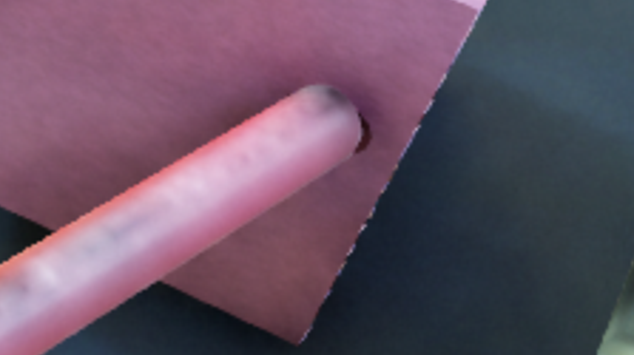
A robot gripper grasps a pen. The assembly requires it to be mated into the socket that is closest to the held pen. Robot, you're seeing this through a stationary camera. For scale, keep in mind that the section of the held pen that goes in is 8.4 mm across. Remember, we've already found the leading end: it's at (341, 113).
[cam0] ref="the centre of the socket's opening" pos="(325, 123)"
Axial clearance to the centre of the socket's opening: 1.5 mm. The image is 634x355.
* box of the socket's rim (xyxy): [279, 91, 371, 155]
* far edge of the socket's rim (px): (313, 148)
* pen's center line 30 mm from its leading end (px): (97, 262)
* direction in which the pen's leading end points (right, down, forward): [0.81, -0.50, 0.30]
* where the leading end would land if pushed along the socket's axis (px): (347, 101)
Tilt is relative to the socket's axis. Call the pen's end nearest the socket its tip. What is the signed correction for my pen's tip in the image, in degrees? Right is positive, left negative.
-27°
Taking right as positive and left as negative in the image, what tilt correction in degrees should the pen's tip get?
-27°
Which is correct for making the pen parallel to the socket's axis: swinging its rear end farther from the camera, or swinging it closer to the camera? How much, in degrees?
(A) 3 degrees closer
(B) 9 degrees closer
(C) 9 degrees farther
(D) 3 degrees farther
D
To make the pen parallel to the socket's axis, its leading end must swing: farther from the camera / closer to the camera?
closer
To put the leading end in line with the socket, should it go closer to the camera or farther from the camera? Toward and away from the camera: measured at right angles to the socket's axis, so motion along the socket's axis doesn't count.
farther
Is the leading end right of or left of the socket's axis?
right
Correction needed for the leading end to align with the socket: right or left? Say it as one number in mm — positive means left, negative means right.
1
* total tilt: 27 degrees
